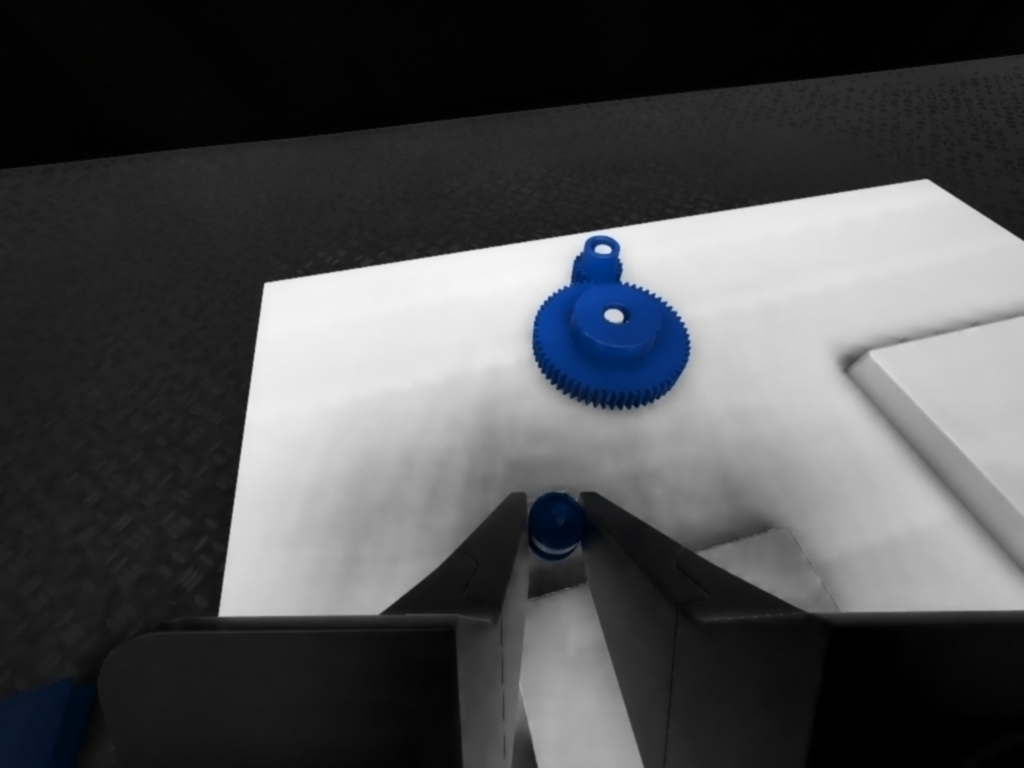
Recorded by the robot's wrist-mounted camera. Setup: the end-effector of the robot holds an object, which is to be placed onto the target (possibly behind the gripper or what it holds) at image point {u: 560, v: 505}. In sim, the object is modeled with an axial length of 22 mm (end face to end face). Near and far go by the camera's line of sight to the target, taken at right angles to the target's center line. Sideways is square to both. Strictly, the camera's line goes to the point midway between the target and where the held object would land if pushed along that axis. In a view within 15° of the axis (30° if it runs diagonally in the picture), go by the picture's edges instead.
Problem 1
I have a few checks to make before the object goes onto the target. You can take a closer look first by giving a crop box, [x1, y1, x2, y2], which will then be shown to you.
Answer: [480, 450, 630, 600]
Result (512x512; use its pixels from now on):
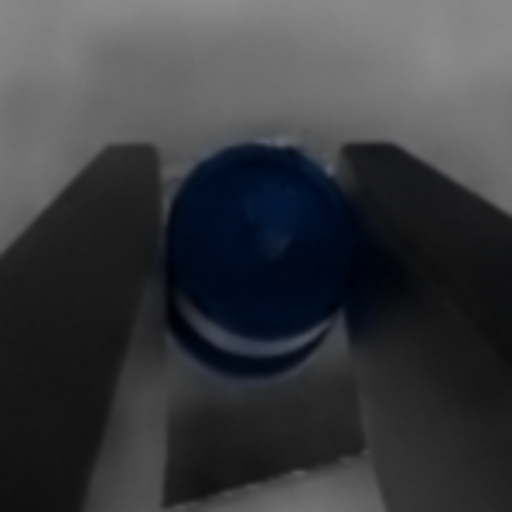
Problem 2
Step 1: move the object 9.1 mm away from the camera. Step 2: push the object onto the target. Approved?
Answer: Yes. It's already straight, so go ahead.
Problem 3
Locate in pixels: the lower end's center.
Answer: [243, 286]
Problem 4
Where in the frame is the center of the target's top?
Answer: [274, 188]
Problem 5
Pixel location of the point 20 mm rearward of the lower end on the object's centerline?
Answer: [270, 217]
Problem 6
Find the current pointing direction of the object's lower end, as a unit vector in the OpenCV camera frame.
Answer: [-0.01, 0.54, 0.84]
